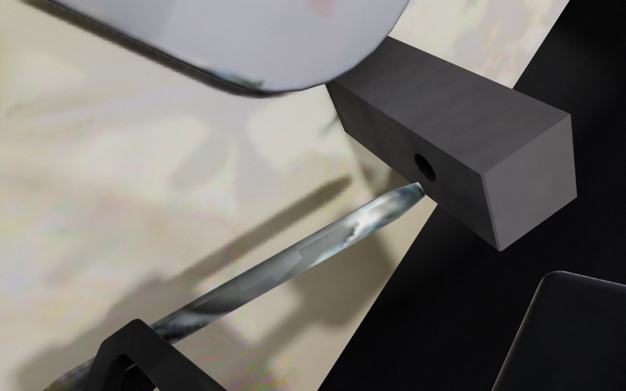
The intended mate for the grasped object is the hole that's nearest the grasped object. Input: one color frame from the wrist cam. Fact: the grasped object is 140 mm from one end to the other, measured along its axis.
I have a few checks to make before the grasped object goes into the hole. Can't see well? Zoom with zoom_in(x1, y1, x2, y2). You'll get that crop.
zoom_in(350, 140, 510, 300)
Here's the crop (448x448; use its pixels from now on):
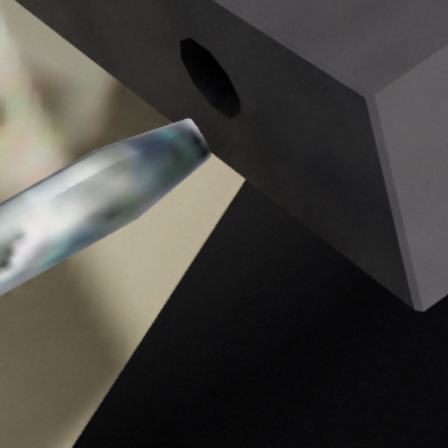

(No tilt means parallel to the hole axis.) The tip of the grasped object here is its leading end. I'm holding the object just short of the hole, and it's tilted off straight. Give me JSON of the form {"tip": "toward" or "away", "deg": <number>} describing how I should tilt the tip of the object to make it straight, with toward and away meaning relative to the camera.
{"tip": "away", "deg": 10}

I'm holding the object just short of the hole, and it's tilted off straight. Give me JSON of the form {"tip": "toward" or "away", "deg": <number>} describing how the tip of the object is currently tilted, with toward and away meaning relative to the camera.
{"tip": "toward", "deg": 10}

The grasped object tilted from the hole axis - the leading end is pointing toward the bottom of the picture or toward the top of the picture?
down

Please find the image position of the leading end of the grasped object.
(200, 137)

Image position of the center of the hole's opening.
(209, 78)

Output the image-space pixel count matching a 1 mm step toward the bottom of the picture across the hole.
8.9

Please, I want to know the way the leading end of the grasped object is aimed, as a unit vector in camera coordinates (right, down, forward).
[0.87, -0.49, -0.05]

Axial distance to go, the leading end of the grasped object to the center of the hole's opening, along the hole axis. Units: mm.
4.9 mm

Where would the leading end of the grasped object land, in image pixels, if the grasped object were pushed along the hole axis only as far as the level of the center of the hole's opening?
(234, 113)

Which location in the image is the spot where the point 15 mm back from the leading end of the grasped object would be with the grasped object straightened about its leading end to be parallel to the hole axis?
(91, 210)
